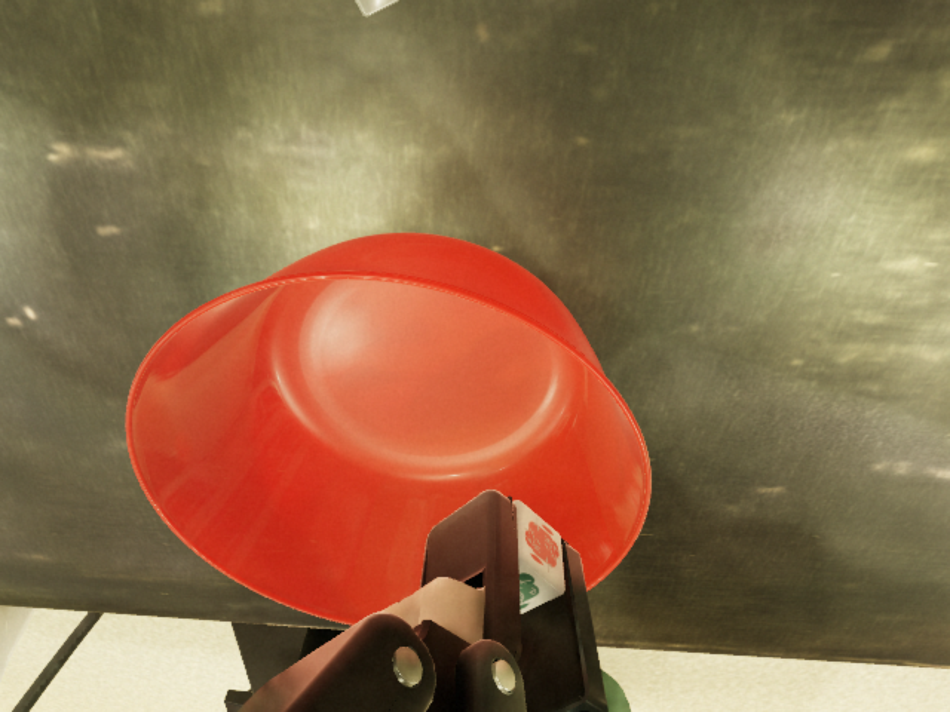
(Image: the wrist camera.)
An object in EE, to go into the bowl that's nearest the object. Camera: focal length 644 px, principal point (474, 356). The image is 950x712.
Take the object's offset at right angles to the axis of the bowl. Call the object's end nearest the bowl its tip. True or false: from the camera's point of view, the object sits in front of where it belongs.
False
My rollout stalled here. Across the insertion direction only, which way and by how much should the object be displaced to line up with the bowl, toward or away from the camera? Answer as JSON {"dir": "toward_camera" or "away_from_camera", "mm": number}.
{"dir": "toward_camera", "mm": 1}
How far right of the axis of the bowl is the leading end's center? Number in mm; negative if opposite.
30
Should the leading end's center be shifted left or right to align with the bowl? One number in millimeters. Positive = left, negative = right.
30
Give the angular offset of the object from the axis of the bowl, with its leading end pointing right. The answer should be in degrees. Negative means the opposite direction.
-2
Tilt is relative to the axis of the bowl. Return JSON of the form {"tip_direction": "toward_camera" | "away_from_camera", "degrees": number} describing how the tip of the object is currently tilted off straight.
{"tip_direction": "away_from_camera", "degrees": 3}
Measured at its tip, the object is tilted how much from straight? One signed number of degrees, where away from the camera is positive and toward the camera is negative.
+3°
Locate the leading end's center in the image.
(513, 530)
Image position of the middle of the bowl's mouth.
(385, 496)
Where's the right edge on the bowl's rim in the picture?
(636, 532)
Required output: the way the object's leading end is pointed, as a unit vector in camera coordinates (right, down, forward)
[0.04, -0.57, 0.82]
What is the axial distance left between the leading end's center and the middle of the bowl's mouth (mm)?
3
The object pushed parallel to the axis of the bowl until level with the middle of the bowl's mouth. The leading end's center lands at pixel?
(513, 518)
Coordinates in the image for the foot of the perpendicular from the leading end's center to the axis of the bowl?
(382, 508)
